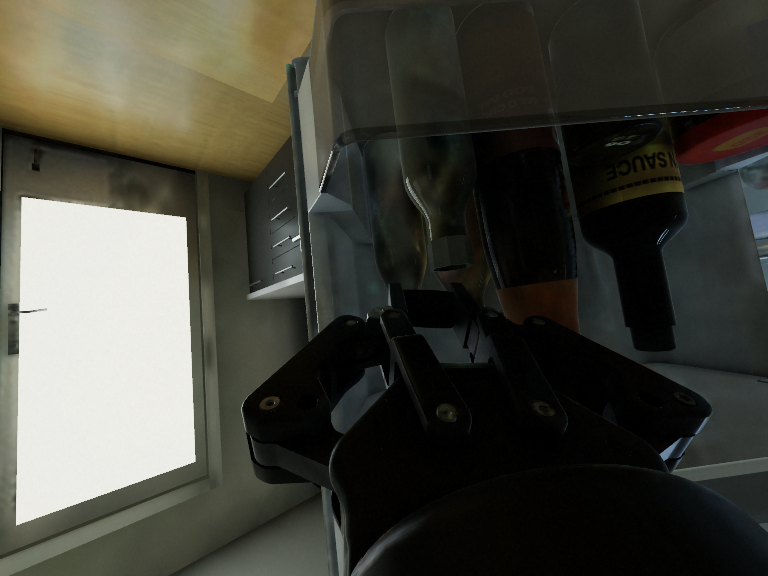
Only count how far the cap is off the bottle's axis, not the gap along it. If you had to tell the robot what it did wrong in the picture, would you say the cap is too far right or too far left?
I'd say it's too far left.
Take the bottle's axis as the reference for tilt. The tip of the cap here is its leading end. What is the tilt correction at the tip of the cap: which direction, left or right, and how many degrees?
Left, 10°
